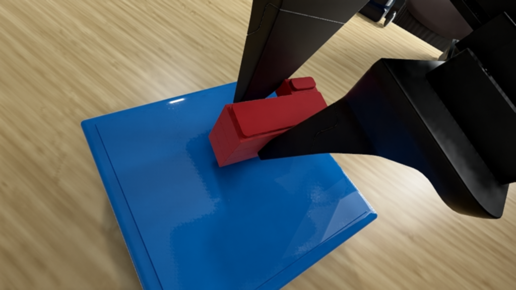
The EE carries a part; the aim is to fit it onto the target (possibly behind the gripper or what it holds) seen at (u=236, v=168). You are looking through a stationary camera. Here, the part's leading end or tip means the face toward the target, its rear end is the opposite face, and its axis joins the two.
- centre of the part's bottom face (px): (257, 140)
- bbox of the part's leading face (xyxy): [208, 119, 298, 167]
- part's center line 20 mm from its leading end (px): (275, 122)
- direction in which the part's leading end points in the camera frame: [-0.40, 0.38, 0.84]
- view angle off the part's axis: 34 degrees
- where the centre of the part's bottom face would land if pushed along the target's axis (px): (255, 145)
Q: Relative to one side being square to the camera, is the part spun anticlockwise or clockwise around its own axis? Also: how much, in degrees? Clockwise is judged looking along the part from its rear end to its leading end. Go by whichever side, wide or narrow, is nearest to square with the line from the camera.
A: 27 degrees clockwise
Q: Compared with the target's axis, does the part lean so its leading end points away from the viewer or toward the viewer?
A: away
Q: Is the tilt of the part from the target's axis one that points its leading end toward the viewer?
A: no
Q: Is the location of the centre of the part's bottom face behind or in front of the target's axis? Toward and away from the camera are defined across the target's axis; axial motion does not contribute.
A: behind
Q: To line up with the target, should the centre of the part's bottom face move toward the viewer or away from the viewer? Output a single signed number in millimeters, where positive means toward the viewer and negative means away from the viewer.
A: 17
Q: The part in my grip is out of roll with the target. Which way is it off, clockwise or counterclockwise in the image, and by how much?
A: Clockwise, by 5°.
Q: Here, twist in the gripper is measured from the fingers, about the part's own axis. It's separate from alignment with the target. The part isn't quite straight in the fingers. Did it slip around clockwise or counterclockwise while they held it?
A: It slipped around clockwise, 3 degrees.
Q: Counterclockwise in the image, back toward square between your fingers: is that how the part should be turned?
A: Yes
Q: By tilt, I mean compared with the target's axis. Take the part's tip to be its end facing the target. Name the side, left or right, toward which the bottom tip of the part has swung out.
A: left
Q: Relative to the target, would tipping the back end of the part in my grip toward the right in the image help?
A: No
